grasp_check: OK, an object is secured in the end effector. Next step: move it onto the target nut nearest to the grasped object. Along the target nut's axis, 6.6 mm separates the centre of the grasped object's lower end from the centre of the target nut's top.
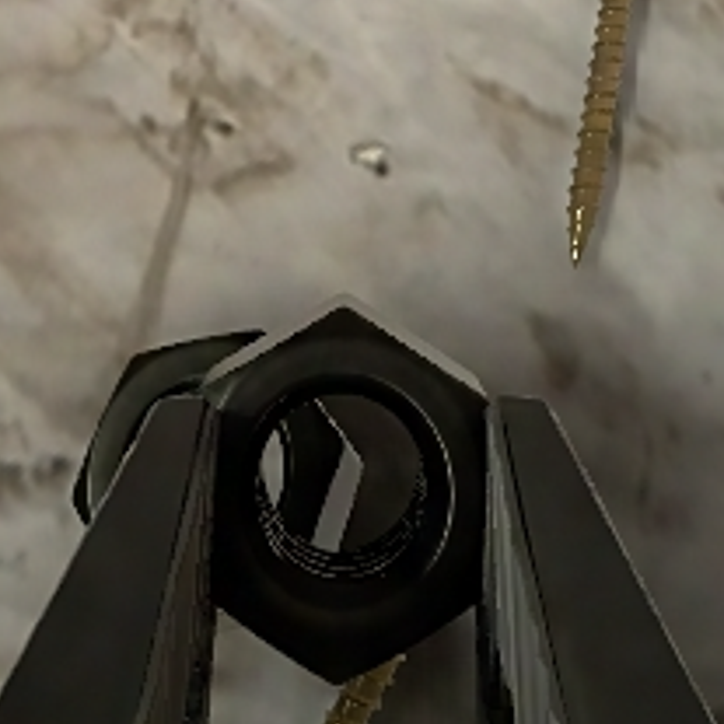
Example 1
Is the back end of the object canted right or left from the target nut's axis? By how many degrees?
right, 7.9°
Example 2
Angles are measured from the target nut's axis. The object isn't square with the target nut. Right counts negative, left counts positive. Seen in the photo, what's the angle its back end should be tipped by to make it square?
7.9°
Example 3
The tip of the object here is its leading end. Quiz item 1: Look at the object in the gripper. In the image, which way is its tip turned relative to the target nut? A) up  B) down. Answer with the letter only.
A
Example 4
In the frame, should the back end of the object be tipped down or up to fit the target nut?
up
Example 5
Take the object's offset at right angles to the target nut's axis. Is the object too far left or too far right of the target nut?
right
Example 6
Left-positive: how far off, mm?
-12.5 mm
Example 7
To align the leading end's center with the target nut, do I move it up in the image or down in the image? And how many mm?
up, 0.4 mm
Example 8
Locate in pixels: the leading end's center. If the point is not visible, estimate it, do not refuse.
(341, 455)
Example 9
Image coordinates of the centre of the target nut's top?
(203, 469)
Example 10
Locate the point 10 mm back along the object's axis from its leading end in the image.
(341, 487)
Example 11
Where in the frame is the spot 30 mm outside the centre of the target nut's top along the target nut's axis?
(95, 389)
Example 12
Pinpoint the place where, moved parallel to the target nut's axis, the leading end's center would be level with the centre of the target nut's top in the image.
(354, 470)
